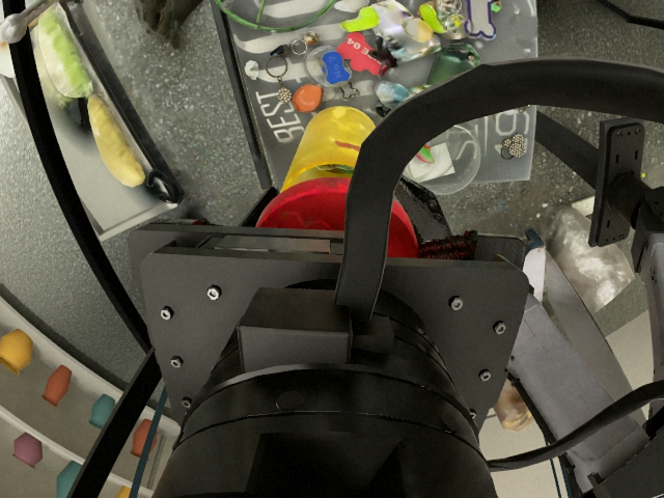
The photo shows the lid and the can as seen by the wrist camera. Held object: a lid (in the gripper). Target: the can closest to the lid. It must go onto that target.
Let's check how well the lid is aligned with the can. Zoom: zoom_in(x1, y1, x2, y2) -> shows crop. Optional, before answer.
zoom_in(180, 80, 490, 390)
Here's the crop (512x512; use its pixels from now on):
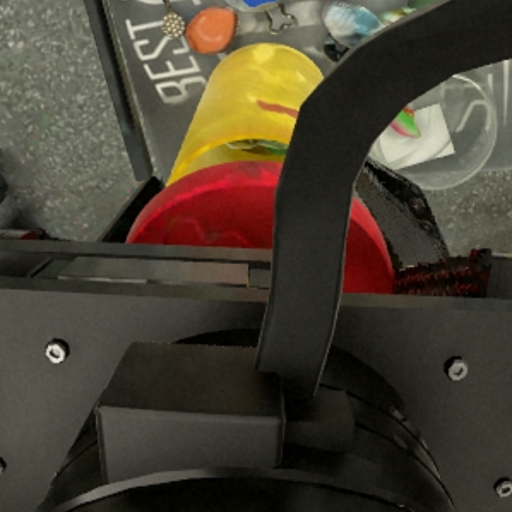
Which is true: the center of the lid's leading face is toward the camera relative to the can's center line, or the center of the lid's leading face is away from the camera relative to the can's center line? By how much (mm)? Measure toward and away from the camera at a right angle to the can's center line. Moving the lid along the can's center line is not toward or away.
toward, 13.3 mm
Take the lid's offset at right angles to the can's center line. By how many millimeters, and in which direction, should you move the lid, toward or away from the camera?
13.3 mm away from the camera
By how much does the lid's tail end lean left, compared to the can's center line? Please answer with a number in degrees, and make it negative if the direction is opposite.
-0.5
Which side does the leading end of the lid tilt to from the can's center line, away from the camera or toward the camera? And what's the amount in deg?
away, 0.3°
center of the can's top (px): [255, 224]
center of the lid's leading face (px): [255, 283]
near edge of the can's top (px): [261, 133]
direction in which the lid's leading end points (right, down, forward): [0.03, -0.60, 0.80]
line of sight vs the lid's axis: 37.6°
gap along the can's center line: 57.7 mm
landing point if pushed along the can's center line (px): [260, 197]
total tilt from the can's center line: 0.6°
